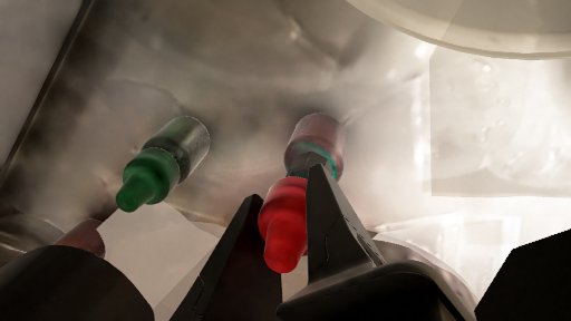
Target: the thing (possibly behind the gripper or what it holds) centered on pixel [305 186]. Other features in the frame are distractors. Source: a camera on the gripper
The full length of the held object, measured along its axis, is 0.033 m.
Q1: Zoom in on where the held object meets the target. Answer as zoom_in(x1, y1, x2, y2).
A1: zoom_in(230, 120, 410, 300)
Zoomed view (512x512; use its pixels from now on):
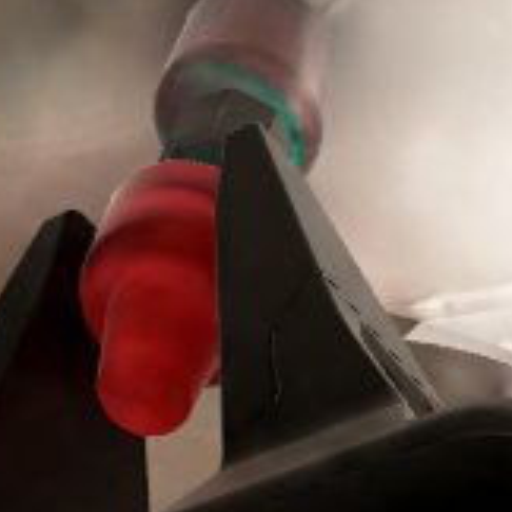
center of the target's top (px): (213, 188)
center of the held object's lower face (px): (194, 240)
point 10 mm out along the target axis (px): (199, 224)
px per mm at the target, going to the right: 7.9
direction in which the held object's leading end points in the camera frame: [0.21, -0.39, 0.90]
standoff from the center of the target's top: 17.3 mm
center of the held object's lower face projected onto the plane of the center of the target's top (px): (219, 176)
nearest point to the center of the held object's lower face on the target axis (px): (188, 253)
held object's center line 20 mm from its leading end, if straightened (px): (160, 329)

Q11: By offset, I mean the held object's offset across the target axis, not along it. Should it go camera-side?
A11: No.

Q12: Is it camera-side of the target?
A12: Yes.
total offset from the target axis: 2.0 mm
